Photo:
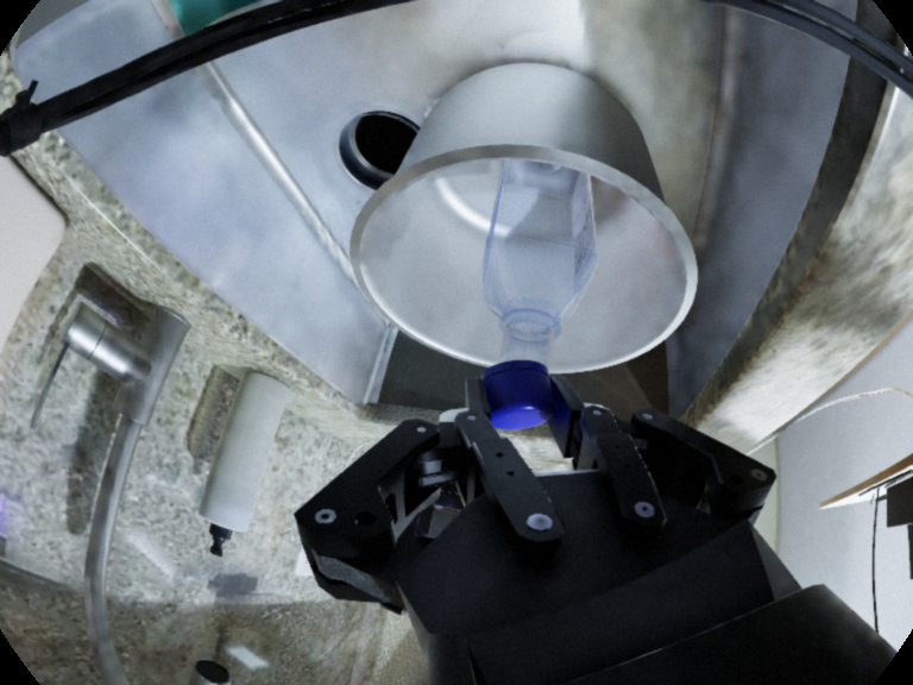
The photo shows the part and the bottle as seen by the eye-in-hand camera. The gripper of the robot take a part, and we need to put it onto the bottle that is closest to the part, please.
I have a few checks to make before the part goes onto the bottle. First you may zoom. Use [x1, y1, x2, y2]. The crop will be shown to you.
[450, 320, 580, 450]
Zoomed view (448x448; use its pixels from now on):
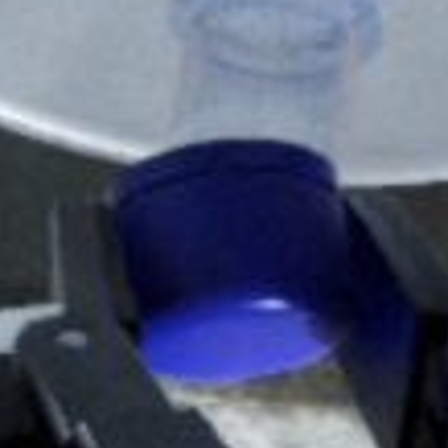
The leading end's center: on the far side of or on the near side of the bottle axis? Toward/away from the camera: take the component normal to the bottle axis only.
near side
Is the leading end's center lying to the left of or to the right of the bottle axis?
left
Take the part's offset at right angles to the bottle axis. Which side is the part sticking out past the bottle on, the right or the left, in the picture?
left
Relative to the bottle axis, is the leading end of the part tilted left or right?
left
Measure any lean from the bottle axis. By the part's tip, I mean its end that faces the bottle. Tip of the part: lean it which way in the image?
Right
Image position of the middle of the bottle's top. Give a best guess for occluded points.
(260, 150)
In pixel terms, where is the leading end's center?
(221, 194)
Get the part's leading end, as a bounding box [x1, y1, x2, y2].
[104, 138, 337, 241]
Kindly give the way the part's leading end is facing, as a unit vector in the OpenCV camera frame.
[-0.03, -0.86, 0.51]
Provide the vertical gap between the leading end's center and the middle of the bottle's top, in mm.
9.3 mm
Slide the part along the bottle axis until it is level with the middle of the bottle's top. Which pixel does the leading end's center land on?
(230, 132)
